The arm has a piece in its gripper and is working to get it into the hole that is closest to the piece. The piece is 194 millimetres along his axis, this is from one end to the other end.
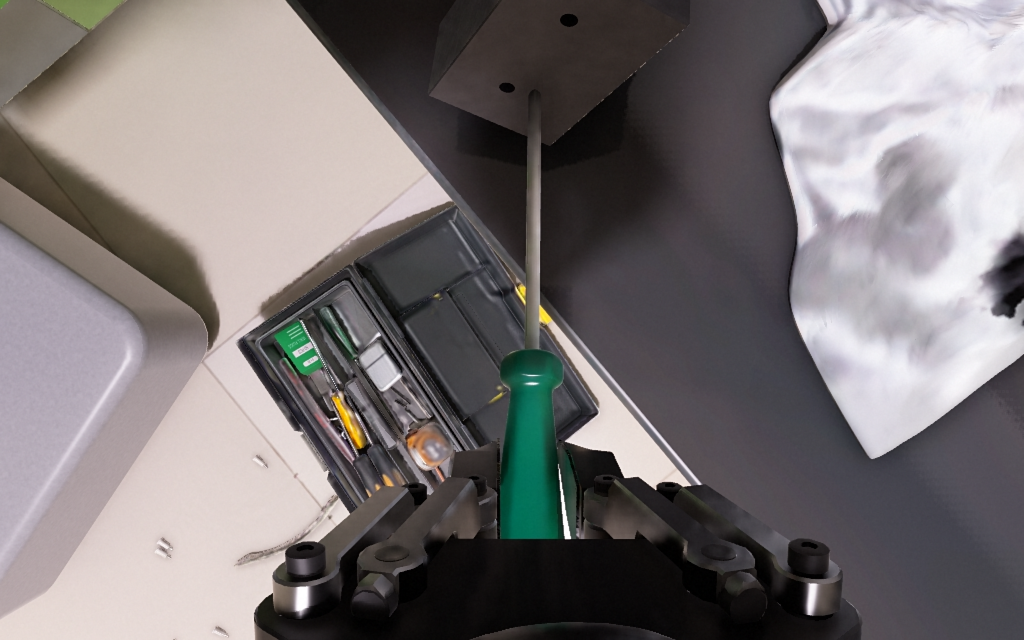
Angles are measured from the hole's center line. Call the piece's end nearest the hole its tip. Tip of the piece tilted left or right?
Left

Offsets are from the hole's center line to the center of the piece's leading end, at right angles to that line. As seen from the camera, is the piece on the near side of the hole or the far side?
near

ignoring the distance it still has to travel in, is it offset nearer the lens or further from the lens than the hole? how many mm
nearer the lens, 3.4 mm

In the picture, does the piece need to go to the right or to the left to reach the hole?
It needs to go to the left.
